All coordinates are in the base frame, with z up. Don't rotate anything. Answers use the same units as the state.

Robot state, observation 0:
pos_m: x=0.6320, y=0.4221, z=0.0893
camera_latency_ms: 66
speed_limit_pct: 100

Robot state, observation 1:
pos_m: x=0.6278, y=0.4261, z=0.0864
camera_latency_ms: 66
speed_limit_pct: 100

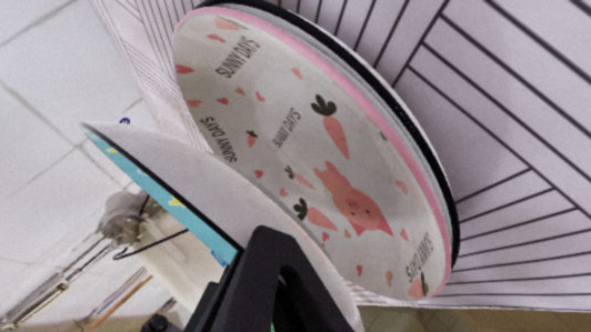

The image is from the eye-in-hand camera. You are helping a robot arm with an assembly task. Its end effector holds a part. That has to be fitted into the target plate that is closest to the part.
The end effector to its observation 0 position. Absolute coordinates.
x=0.6320, y=0.4221, z=0.0893
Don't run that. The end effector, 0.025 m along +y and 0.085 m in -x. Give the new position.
x=0.5428, y=0.4511, z=0.0864
